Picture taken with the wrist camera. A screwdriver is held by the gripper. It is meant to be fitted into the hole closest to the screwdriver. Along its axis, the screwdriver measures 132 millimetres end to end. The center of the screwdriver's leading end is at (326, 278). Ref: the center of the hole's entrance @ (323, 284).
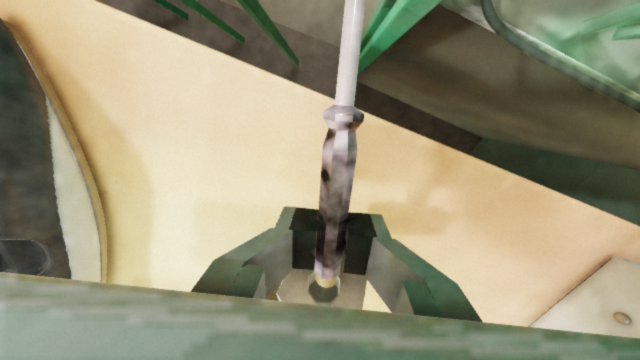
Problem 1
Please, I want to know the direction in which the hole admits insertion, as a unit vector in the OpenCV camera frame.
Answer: [-0.01, 0.72, 0.69]
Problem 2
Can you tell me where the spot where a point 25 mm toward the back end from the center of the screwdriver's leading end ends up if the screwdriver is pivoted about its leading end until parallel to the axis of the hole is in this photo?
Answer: (328, 253)
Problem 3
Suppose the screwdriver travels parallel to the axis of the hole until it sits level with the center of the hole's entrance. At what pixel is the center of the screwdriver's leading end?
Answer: (325, 280)
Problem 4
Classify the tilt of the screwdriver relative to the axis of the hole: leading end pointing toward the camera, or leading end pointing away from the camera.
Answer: toward
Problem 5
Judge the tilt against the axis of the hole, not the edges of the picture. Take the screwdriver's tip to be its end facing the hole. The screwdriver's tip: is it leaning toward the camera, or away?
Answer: toward
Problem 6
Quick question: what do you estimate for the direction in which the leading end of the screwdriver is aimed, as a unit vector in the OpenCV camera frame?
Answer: [-0.06, 0.91, 0.41]
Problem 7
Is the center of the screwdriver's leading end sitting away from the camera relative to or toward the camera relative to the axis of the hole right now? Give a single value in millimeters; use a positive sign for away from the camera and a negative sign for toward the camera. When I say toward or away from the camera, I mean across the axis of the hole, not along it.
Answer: 2
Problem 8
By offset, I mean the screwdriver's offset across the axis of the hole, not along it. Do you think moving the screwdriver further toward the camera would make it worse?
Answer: No
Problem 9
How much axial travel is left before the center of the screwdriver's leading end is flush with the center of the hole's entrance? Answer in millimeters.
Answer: 2 mm
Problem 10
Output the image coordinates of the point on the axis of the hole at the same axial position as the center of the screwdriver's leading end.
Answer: (323, 282)
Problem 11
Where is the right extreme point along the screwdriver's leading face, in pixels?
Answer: (336, 280)
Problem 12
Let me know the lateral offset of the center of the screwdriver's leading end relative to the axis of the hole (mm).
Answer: 2
